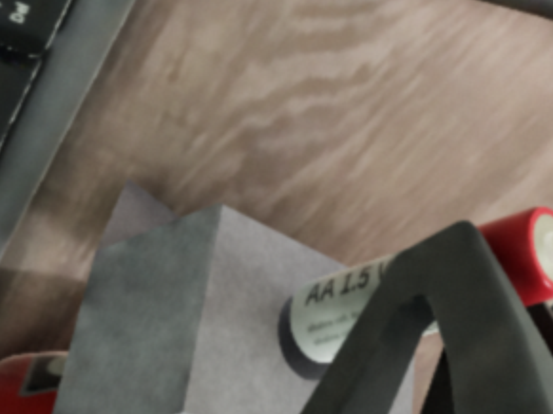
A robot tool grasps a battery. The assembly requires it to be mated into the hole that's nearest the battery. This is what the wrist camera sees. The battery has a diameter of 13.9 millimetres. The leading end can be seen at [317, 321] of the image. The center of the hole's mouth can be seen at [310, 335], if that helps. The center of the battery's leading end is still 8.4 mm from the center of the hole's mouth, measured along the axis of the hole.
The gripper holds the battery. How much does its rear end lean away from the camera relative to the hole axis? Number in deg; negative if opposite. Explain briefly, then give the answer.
Leading end at [317, 321]
30 mm back along its center line: [455, 279]
If it were straight, that would be at [456, 279]
The difference has a component of 1.0 px toward the camera
At about 3.59 px/mm, that's 1.0 / 3.59 = 0.3 mm
Its rear end leans asin(0.3 / 30) = 1° that way, so its leading end points away from the camera
Final answer: -1

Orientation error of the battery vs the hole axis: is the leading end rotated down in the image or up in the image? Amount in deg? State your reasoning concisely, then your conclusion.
Leading end at [317, 321]
30 mm back along its center line: [455, 279]
If it were straight, that would be at [456, 279]
The difference has a component of 0.2 px up in the image
At about 6.41 px/mm, that's 0.2 / 6.41 = 0.0 mm
Its rear end leans asin(0.0 / 30) = 0° that way
Final answer: 0°

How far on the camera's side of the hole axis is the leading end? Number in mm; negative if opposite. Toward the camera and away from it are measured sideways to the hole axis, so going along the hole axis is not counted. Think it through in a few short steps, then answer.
Leading end at [317, 321], hole at [310, 335]
Gap along the axis ≈ 8.4 mm
Pushed straight in, it lands at [282, 332]
Its miss has a component of 27.3 px toward the camera
Scale that way ≈ 4.04 px/mm
Offset = 27.3 / 4.04 = 6.8 mm
Final answer: 6.8

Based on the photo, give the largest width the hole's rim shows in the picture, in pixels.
91 px

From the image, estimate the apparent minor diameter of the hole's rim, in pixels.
62 px

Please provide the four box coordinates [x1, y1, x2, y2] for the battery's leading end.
[287, 281, 345, 363]

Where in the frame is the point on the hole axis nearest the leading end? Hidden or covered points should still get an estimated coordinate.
[345, 324]

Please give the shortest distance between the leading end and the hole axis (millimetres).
7.0 mm
